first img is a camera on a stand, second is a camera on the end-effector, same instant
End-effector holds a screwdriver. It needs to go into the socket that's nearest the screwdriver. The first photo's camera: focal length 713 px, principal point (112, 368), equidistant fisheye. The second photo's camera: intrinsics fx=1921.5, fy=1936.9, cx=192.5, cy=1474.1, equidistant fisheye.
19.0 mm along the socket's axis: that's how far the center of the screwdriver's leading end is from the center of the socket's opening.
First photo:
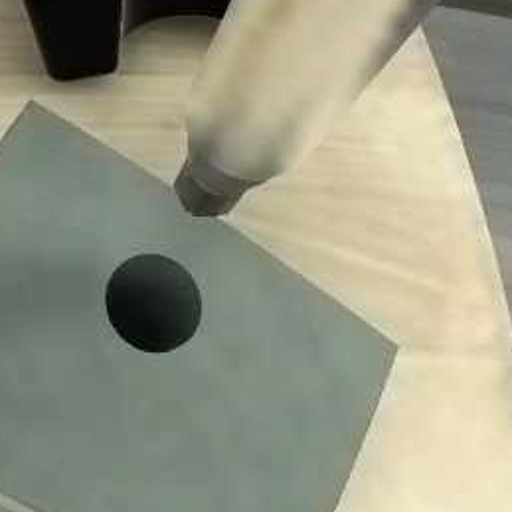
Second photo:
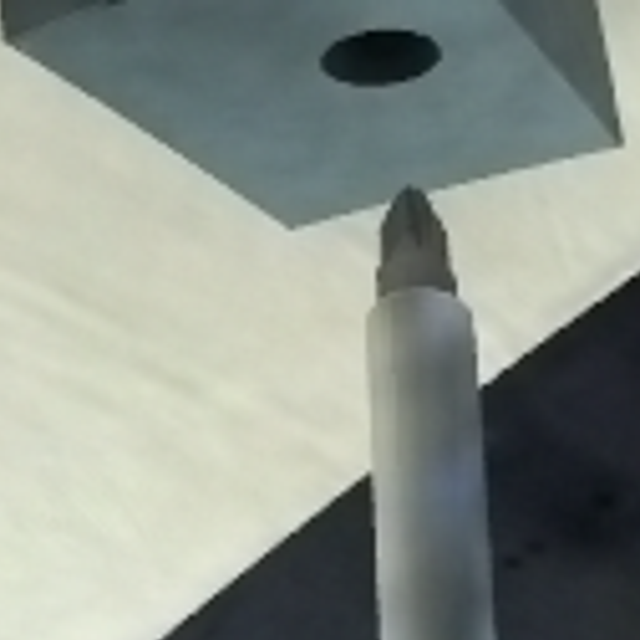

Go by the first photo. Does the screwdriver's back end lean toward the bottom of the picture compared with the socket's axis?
No
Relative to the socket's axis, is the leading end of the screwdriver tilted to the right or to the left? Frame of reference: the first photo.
Right
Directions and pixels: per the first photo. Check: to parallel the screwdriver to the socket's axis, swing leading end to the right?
No
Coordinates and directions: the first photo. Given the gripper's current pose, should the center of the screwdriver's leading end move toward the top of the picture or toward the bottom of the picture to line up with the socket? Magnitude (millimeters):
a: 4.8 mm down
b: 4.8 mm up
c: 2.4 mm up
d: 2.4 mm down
a
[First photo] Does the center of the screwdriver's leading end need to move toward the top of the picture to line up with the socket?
No
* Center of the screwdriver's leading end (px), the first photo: (195, 204)
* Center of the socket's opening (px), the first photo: (154, 302)
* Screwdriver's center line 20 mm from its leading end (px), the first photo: (272, 84)
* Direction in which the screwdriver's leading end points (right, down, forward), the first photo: [-0.17, 0.21, 0.96]
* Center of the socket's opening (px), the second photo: (380, 58)
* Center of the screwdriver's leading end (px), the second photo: (410, 193)
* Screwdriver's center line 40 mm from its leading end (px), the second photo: (434, 562)
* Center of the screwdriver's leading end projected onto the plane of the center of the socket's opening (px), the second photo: (386, 31)
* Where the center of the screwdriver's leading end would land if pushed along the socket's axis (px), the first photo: (130, 261)
